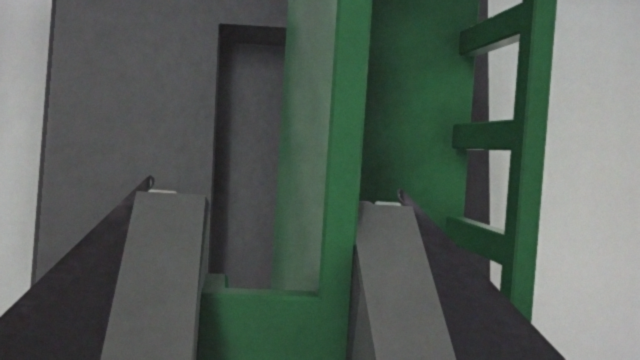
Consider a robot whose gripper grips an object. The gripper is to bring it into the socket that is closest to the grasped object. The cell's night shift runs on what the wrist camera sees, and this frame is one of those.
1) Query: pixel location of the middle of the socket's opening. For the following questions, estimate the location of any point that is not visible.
(304, 198)
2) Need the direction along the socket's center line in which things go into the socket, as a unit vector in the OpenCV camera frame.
[-0.12, 0.12, 0.99]
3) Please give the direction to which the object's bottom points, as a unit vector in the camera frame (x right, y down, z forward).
[-0.14, -0.06, 0.99]
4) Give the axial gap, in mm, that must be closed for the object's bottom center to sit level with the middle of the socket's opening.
Can't tell exactly from nearly end-on: probably 24 to 39 mm. A side view would help.
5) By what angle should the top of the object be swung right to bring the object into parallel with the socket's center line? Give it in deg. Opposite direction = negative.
-1.1
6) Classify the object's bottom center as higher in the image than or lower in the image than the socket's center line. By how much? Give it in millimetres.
higher, 8.6 mm
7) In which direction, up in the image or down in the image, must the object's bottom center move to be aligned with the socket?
down
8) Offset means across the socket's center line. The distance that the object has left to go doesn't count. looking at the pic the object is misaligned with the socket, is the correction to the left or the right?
to the left
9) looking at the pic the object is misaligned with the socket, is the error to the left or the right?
to the right
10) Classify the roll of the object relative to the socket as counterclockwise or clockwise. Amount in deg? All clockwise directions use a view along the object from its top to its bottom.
clockwise, 1.1°
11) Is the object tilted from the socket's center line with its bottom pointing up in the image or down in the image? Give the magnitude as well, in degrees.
up, 10.3°
